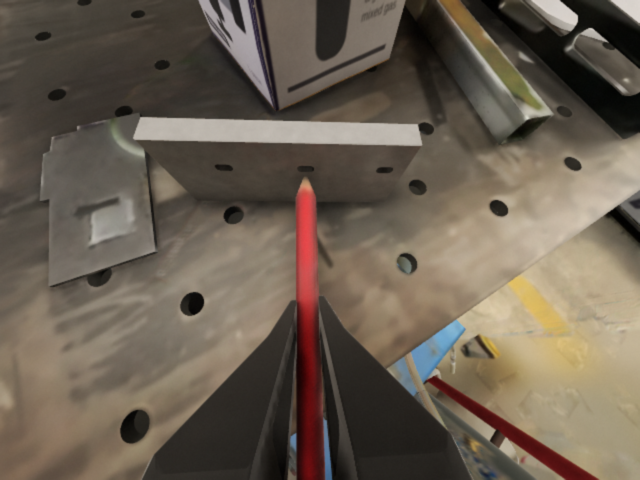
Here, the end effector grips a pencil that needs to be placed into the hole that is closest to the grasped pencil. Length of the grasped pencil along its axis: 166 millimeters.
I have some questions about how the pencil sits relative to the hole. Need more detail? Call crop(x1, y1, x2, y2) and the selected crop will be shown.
crop(240, 150, 340, 250)
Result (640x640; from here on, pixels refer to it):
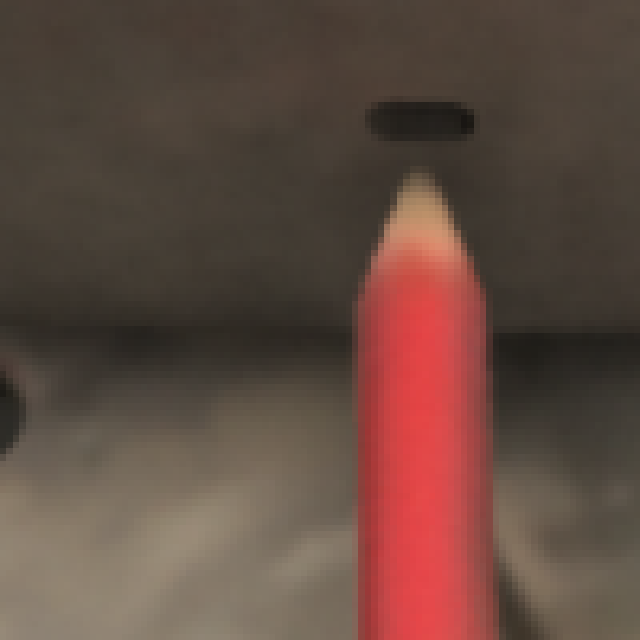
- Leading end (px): (419, 175)
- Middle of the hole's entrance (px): (420, 121)
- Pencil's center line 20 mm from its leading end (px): (423, 351)
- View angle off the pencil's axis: 56 degrees
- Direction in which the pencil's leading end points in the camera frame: [-0.04, -0.96, 0.29]
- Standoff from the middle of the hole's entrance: 3 mm
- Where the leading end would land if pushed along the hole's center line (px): (420, 150)
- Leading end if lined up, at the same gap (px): (420, 146)
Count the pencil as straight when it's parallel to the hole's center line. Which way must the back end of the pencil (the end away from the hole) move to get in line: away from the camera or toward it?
Toward it
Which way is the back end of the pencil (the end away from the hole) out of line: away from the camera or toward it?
Away from the camera
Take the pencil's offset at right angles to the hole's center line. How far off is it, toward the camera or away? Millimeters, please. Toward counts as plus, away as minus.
-5 mm
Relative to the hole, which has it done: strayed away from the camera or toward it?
away
